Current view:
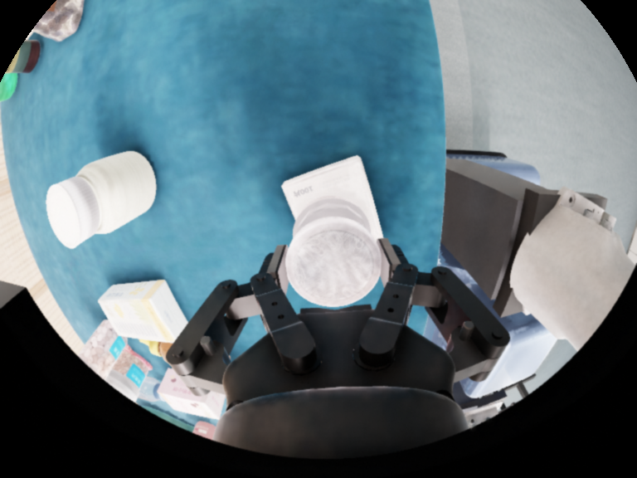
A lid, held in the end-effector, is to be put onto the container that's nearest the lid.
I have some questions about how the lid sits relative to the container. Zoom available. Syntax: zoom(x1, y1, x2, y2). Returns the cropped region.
zoom(250, 170, 410, 330)
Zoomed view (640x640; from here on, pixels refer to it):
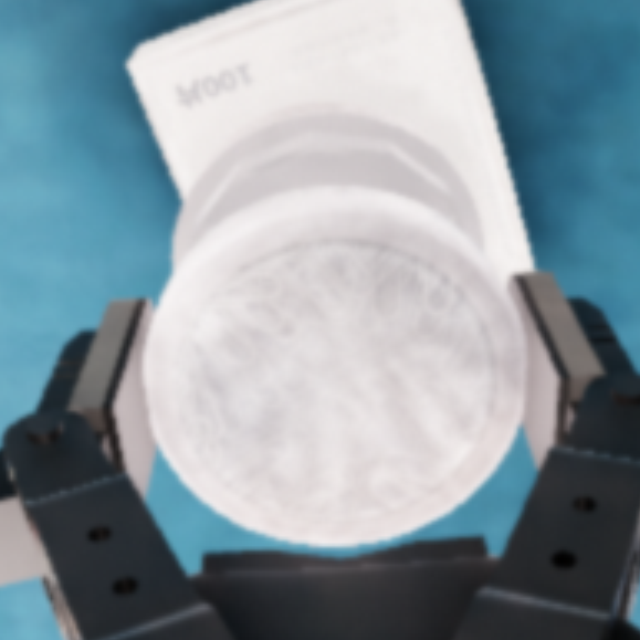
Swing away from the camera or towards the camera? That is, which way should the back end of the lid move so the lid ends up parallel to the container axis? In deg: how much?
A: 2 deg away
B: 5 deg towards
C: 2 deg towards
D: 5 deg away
D
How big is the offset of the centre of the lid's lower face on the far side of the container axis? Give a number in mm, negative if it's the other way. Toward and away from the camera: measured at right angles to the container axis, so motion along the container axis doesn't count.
2.6
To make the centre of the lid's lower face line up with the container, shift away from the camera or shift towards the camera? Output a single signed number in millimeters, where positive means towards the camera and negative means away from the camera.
2.6
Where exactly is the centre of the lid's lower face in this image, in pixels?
x=335, y=364
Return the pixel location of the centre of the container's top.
x=331, y=283
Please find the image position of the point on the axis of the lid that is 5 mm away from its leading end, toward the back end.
x=336, y=378
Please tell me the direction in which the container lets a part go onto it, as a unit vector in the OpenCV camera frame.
[0.00, -0.43, 0.90]
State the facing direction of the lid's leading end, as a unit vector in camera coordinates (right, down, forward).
[0.03, -0.36, 0.93]
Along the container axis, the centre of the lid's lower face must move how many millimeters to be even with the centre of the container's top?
25.5 mm
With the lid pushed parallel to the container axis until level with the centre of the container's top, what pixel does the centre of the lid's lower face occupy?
x=328, y=296
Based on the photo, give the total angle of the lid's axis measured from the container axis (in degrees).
5 deg
